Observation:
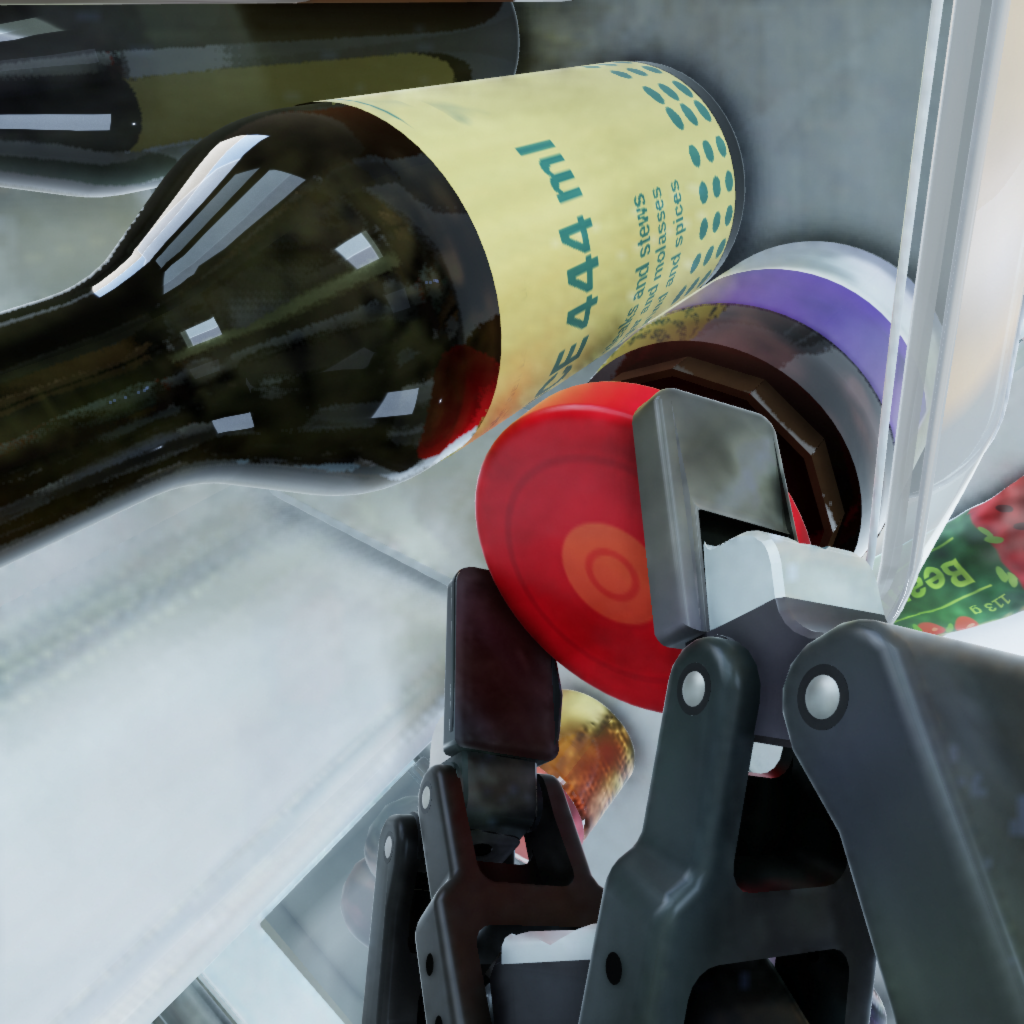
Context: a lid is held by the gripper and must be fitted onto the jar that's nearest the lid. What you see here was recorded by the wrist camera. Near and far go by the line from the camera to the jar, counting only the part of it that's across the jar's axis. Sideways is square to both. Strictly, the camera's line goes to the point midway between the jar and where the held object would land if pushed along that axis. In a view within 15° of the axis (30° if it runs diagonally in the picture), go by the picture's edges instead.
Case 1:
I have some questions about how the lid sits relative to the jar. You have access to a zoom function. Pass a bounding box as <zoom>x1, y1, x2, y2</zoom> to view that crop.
<zoom>420, 280, 900, 760</zoom>
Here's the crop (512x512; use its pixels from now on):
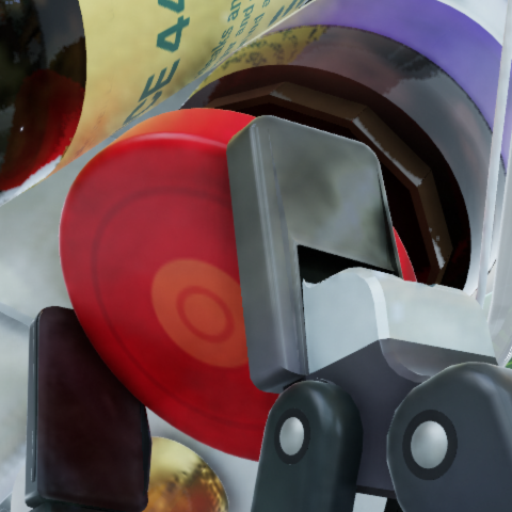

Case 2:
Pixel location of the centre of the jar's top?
[278, 245]

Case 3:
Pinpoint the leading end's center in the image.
[237, 280]

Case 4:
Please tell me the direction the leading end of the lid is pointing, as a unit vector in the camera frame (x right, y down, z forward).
[0.59, -0.48, 0.65]

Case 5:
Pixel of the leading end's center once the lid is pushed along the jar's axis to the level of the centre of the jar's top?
[275, 242]

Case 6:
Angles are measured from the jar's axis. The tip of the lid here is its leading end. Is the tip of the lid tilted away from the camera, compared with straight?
No
